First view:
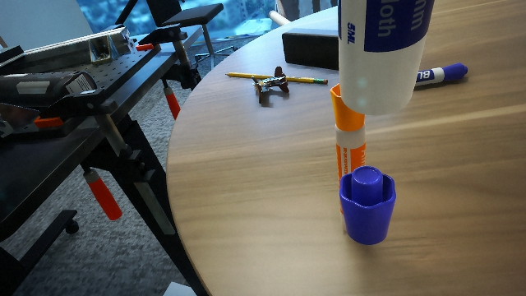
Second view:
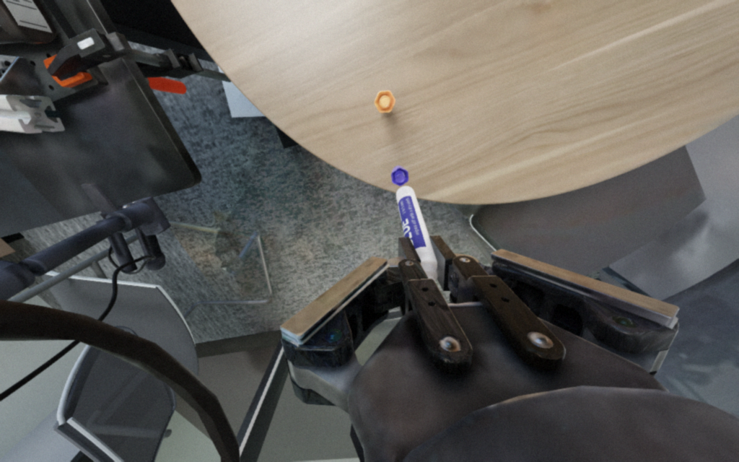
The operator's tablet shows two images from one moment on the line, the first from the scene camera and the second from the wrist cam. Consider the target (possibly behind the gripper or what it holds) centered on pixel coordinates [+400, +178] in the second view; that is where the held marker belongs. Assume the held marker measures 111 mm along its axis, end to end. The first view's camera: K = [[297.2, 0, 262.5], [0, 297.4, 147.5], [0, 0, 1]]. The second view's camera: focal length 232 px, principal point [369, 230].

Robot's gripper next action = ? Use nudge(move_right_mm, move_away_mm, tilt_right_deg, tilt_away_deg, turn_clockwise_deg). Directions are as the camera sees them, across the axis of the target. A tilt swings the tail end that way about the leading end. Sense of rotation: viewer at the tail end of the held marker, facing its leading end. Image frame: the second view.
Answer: nudge(-0.5, -6.0, 0, -14, 0)

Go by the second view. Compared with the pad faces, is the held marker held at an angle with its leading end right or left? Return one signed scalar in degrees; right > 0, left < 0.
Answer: 0
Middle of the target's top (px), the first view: [366, 174]
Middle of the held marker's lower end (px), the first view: [374, 91]
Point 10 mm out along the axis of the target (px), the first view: [367, 151]
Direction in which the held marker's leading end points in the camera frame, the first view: [0.21, 0.62, 0.75]
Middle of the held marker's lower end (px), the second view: [405, 193]
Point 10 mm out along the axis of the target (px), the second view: [401, 181]
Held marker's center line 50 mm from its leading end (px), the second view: [414, 227]
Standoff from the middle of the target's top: 33.9 mm
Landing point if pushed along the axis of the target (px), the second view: [402, 183]
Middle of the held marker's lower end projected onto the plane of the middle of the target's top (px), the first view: [372, 187]

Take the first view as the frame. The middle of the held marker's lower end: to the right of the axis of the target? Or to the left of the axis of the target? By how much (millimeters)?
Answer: Right, 1.8 mm

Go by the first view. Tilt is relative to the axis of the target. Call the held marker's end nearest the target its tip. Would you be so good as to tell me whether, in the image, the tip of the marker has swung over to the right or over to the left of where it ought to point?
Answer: It has swung 3° over to the left.

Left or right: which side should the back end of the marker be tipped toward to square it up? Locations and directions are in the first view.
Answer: Left
